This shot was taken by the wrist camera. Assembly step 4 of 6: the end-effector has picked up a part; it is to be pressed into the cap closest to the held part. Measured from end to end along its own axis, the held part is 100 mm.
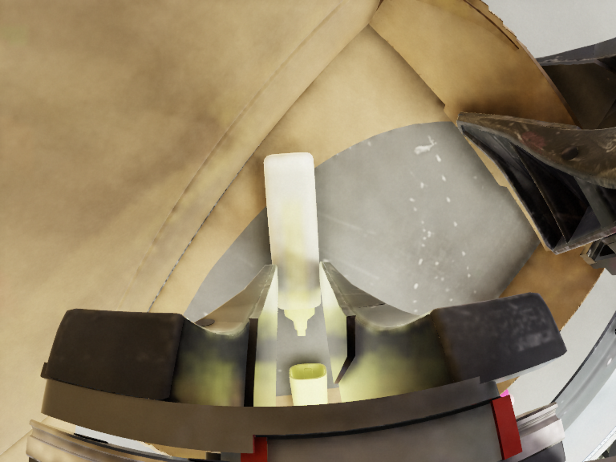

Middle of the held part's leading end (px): [301, 335]
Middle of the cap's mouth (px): [307, 371]
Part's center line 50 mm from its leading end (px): [295, 255]
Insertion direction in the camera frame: [0.07, 0.96, 0.26]
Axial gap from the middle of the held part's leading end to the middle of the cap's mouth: 31 mm
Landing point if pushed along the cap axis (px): [305, 374]

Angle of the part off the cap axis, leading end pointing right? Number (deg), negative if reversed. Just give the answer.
0

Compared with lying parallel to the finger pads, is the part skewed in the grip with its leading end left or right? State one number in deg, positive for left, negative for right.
-1

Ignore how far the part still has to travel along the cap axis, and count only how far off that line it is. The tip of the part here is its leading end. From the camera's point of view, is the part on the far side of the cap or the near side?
The near side

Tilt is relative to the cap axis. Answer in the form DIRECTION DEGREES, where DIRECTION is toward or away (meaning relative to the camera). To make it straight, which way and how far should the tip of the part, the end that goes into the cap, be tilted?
toward 3

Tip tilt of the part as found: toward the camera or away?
As found, the tip is tilted 3° away from the camera.
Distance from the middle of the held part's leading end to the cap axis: 3 mm
